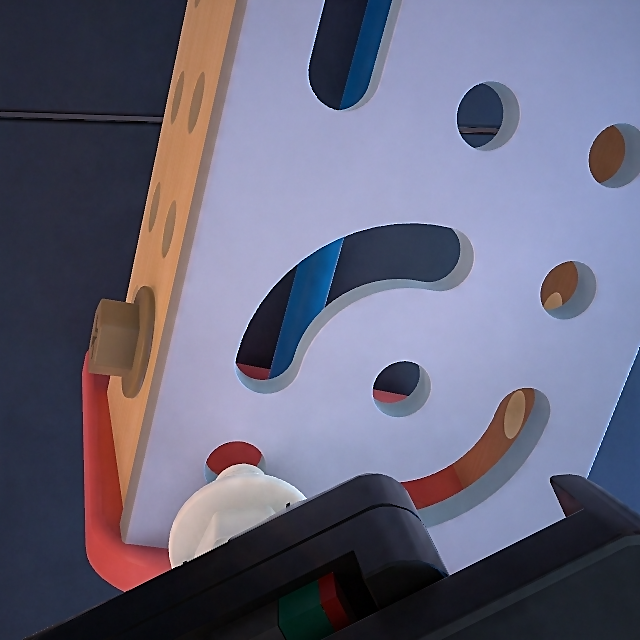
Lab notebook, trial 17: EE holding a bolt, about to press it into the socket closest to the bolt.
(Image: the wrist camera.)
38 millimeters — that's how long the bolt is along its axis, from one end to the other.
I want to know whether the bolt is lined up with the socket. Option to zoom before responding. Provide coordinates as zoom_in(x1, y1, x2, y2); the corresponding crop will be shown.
zoom_in(120, 410, 300, 590)
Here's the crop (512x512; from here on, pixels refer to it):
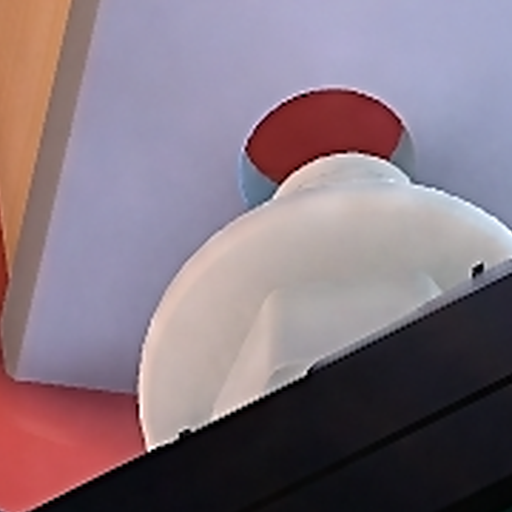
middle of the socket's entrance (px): [328, 168]
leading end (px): [346, 212]
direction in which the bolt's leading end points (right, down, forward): [-0.15, -0.25, 0.96]
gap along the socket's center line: 2.0 mm
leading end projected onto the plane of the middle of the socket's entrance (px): [344, 201]
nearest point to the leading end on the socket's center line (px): [330, 179]
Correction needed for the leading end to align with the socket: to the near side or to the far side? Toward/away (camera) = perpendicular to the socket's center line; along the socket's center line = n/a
near side
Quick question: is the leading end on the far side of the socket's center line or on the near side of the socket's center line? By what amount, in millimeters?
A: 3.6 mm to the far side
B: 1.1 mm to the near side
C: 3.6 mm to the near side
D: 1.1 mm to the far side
A
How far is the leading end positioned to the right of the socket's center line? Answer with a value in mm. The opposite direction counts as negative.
0.9
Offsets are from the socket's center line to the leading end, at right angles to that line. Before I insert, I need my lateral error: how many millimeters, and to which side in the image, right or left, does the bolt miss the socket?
0.9 mm, right
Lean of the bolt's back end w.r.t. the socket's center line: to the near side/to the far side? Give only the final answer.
near side
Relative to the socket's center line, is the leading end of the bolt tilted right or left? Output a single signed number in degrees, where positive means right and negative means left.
1.7
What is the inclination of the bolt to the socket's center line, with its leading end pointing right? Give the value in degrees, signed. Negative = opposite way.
1.7
